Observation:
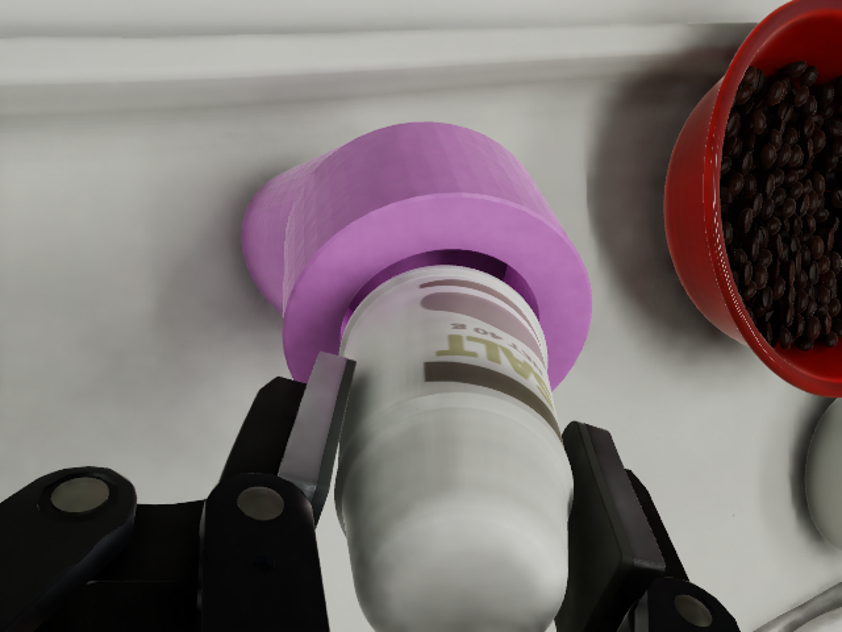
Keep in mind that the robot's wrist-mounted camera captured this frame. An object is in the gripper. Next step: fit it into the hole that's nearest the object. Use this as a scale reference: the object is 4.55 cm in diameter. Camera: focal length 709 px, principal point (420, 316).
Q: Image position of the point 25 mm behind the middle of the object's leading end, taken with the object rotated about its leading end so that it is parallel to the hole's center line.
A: (464, 445)
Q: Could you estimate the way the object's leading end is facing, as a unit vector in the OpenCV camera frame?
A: [-0.01, -0.37, 0.93]
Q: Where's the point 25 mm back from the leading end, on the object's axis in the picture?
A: (447, 420)
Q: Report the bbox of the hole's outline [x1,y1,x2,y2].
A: [340, 249, 539, 410]
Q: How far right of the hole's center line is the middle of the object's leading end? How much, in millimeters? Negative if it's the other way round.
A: -1.2
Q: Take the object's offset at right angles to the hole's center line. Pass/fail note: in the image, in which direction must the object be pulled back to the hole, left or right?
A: Right
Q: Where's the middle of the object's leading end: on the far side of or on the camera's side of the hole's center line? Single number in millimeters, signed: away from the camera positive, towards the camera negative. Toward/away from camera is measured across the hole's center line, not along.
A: -0.4
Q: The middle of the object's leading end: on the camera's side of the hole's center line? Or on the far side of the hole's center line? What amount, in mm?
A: 0.4 mm to the camera's side
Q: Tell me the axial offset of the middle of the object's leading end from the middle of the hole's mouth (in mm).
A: 9.7
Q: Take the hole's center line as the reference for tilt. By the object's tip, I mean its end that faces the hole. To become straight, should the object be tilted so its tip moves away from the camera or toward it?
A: It should be tilted so its tip moves toward the camera.
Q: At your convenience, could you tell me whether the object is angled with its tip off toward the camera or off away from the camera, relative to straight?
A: Away
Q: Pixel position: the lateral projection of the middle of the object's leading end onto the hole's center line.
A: (448, 363)
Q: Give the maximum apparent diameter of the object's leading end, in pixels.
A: 206
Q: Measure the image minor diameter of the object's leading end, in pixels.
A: 186
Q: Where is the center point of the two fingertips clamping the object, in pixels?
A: (448, 422)
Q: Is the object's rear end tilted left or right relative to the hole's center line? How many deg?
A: 4 degrees left
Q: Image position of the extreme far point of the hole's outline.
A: (459, 406)
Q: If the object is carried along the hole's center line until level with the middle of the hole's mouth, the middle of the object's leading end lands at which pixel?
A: (435, 336)
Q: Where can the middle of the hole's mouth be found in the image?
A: (441, 336)
